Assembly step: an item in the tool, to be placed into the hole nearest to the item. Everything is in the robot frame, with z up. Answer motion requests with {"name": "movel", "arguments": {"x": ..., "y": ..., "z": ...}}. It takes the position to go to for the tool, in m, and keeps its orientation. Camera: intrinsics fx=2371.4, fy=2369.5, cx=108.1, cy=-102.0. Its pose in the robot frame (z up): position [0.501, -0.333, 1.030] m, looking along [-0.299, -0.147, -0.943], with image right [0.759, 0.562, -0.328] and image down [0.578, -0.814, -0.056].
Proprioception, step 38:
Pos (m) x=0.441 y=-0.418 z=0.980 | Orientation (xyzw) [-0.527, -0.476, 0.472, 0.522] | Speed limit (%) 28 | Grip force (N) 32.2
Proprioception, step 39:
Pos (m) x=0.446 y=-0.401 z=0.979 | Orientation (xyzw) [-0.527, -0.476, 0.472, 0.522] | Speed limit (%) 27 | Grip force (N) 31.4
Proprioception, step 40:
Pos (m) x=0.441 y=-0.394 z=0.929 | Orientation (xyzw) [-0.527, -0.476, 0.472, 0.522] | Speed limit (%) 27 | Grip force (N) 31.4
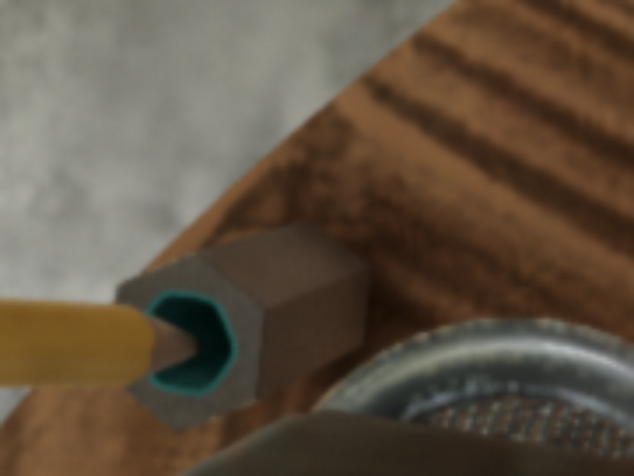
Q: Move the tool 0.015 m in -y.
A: {"name": "movel", "arguments": {"x": 0.441, "y": -0.409, "z": 0.929}}
